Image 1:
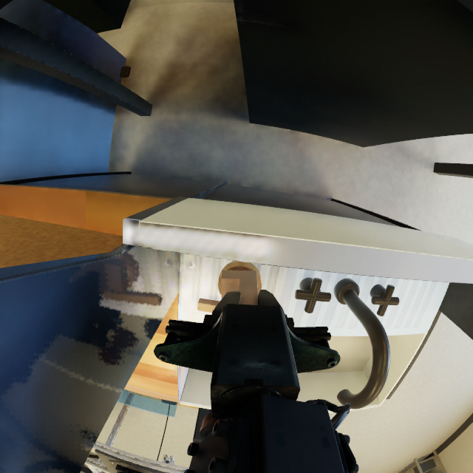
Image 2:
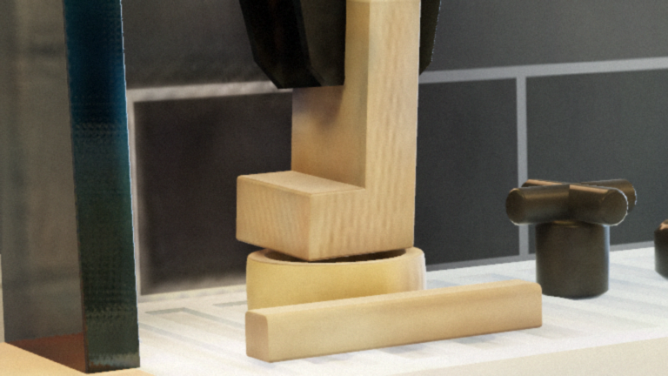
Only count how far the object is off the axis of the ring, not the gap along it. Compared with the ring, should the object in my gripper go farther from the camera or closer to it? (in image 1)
It should go farther from the camera.
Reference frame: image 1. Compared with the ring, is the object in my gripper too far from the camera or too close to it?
It's too close to the camera.
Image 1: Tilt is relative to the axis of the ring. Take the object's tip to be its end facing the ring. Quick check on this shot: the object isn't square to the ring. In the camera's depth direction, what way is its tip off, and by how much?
Toward the camera, 4.9°
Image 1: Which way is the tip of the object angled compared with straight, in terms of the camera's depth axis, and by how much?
Toward the camera, 4.9°
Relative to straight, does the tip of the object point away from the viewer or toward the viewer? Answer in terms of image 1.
toward
